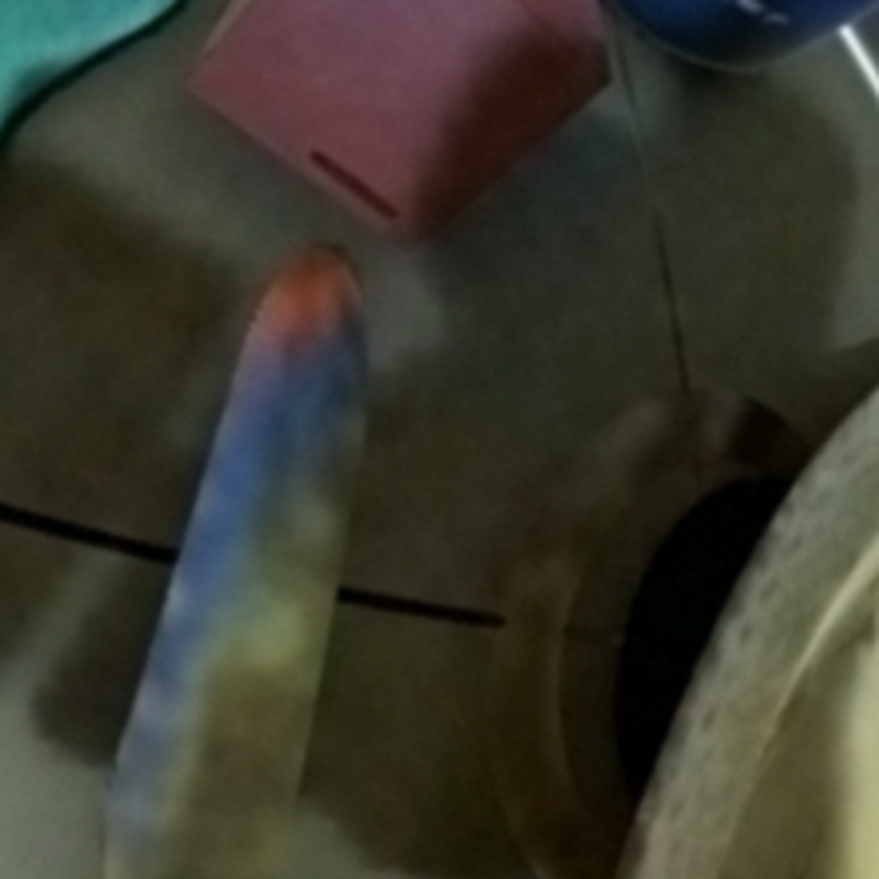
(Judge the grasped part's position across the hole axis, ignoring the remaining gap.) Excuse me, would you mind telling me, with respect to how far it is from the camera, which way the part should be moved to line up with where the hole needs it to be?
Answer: Nearer the camera
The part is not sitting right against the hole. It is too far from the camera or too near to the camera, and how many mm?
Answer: Too far from the camera, by 2.8 mm.
